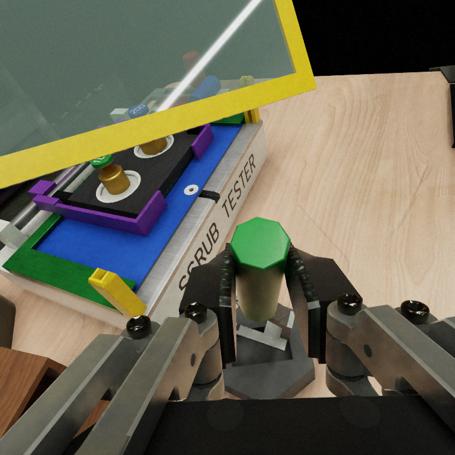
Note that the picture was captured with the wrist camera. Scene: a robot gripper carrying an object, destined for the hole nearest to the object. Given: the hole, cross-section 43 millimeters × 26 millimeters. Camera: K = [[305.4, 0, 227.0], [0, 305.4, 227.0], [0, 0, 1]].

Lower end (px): x=258, y=323
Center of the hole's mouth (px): x=259, y=344
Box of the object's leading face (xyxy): [223, 297, 293, 352]
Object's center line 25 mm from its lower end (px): x=259, y=313
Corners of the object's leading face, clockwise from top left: x=235, y=297, x=293, y=315, x=284, y=352, x=223, y=330
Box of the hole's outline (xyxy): [230, 323, 292, 366]
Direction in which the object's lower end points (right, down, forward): [0.08, 0.52, 0.85]
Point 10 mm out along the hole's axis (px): x=257, y=339
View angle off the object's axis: 14°
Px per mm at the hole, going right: 1.4
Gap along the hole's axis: 27.4 mm
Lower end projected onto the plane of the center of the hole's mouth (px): x=264, y=338
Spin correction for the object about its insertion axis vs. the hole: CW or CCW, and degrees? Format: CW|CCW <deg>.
CCW 24
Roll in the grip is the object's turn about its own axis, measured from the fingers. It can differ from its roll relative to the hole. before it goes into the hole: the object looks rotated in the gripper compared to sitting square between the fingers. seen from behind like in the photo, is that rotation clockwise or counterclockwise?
clockwise
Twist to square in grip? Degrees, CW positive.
-21°
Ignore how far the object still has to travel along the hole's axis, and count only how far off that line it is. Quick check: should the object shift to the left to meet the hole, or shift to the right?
It should shift to the left.
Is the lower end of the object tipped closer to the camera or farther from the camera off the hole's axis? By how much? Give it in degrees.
12° farther
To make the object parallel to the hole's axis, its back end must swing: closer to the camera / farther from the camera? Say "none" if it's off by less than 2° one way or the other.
Farther
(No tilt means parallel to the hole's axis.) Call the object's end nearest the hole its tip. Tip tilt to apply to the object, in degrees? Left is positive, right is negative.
-5°
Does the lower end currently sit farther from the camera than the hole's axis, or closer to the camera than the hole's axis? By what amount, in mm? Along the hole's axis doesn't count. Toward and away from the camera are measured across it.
2.8 mm farther
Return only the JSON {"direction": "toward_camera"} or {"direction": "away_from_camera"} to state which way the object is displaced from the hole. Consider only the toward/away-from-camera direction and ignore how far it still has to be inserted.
{"direction": "away_from_camera"}
